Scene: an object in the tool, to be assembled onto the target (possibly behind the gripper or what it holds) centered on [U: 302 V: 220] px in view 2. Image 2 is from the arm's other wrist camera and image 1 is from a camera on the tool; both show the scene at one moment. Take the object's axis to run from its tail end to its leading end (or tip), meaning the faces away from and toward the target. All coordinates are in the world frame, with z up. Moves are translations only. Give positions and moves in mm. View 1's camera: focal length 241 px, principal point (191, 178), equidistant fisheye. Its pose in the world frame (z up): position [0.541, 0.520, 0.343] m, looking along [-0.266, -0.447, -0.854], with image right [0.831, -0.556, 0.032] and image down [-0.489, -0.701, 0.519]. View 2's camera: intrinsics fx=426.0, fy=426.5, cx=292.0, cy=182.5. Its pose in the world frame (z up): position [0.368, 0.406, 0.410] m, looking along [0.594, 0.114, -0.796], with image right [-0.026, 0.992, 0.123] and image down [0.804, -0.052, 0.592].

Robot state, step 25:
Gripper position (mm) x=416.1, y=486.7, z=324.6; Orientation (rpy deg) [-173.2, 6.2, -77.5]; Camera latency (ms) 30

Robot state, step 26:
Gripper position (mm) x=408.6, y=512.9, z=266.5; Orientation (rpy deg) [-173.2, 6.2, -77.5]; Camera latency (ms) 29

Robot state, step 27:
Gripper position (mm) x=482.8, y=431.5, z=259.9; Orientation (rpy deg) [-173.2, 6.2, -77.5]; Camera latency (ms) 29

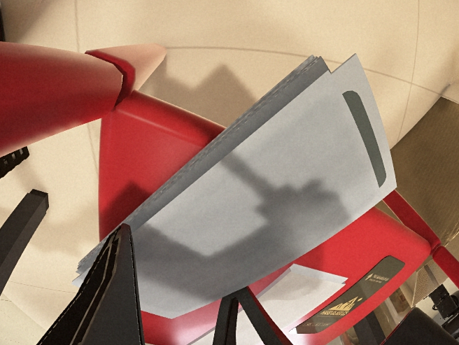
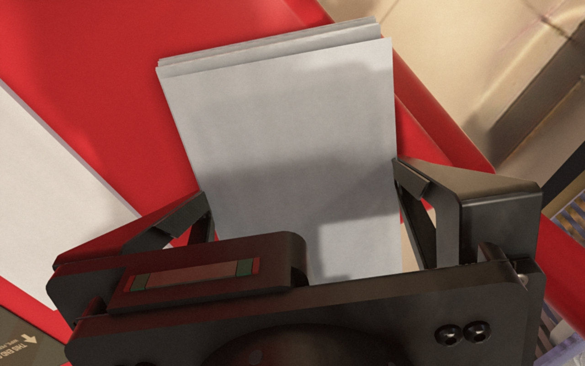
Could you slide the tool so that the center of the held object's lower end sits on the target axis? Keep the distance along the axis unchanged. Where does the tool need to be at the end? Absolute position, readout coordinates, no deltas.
x=477.3, y=428.7, z=259.9
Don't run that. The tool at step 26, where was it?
x=408.6, y=512.9, z=266.5
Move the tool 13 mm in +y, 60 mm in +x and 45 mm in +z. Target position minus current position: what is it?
x=60.0, y=13.0, z=45.0
